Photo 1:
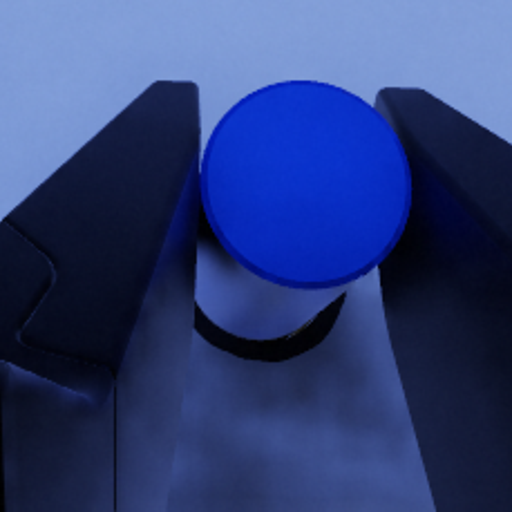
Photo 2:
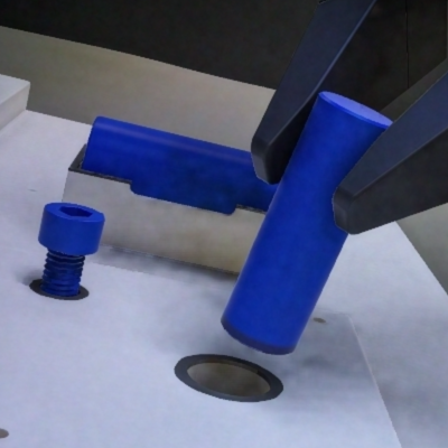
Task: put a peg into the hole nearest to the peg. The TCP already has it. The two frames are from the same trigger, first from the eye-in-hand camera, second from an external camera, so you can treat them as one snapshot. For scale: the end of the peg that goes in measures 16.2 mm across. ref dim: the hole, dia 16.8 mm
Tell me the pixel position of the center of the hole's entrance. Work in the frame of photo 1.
(261, 270)

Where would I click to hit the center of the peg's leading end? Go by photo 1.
(257, 267)

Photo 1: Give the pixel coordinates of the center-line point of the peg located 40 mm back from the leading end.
(291, 202)

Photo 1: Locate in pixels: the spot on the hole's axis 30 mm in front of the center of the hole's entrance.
(329, 217)

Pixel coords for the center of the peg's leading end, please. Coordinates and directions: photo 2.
(257, 334)

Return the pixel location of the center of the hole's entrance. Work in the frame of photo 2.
(229, 377)

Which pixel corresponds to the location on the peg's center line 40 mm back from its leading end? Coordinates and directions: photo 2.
(338, 155)

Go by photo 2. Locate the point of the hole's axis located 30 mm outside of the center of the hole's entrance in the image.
(265, 237)

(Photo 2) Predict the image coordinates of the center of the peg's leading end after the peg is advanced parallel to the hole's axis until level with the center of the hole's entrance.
(245, 380)

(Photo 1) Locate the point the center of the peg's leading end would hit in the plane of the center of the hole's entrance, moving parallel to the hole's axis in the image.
(238, 282)

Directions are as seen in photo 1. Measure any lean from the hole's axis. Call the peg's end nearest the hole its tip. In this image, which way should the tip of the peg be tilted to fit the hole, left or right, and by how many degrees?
Left, 9 degrees

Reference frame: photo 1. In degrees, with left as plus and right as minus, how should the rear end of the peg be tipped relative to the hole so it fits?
-9°

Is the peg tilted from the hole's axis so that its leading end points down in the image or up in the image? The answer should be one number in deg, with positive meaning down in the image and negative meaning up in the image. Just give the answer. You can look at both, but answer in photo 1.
-3

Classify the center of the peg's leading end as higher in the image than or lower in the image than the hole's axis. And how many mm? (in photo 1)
lower, 1.5 mm

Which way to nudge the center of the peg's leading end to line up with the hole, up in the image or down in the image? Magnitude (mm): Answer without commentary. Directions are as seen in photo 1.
up, 1.5 mm
